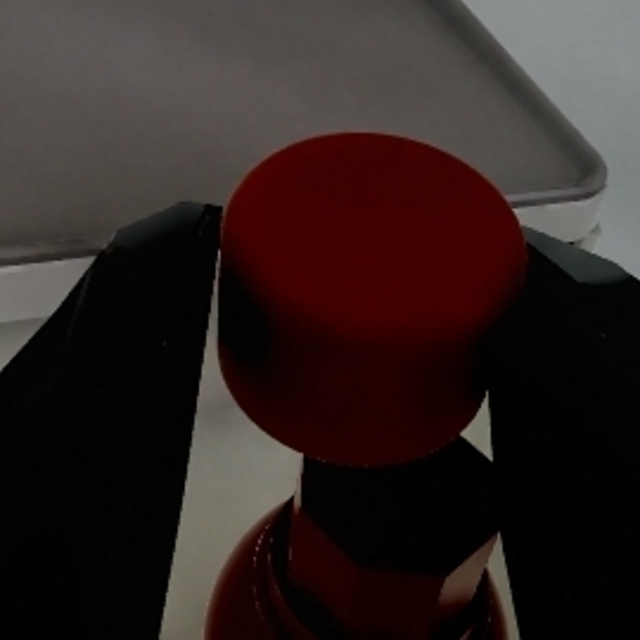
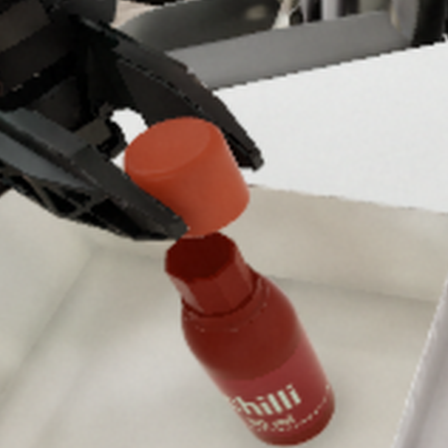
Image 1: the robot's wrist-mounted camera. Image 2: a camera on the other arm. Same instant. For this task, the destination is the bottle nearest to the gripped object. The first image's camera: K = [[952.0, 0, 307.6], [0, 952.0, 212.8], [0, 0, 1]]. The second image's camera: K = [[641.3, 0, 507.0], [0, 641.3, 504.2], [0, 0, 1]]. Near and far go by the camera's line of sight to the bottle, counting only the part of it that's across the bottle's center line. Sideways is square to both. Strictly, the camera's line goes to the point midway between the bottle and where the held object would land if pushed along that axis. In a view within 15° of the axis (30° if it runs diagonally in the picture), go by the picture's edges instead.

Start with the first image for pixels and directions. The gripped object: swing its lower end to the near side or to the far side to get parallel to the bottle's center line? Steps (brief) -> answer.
If it were straight, the gripped object would be seen about 45° from end-on
It's seen about 39° from end-on
Its tail end leans 45 - 39 = 6° to the near side, so its lower end points to the far side
Answer: Near side

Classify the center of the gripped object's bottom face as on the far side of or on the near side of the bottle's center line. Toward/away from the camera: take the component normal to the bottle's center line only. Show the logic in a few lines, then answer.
The first image: lower end at (353, 348), bottle at (400, 482)
The second image: lower end at (204, 205), bottle at (200, 256)
Let g be the gap along the axis, d the offset away from the first image's camera, and s the offset to the right in the first image
s ≈ -8.8 mm
In the first image it looks 12.2 mm out along the axis: 0.62 g + 0.79 d + 0.05 s = 12.2
In the second image it looks 12.5 mm out along the axis: 0.77 g - 0.62 d - 0.14 s = 12.5
Solving: g = 16.9 mm, d = 2.8 mm
Answer: Far side
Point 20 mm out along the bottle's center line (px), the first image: (432, 367)
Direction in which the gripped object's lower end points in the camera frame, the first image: [-0.08, 0.72, 0.69]
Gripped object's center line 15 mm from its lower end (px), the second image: (179, 161)
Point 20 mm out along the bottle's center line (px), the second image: (171, 207)
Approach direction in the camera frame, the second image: [0.02, 0.41, 0.91]
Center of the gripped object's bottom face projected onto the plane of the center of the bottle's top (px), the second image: (226, 246)
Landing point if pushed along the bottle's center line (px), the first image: (334, 444)

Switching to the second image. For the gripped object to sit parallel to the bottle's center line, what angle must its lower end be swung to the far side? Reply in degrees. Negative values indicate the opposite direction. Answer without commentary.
6

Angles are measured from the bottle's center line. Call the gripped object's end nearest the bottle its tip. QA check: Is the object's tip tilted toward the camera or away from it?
The tip is tilted 6° toward the camera.

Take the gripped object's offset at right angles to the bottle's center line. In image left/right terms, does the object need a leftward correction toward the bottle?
Yes
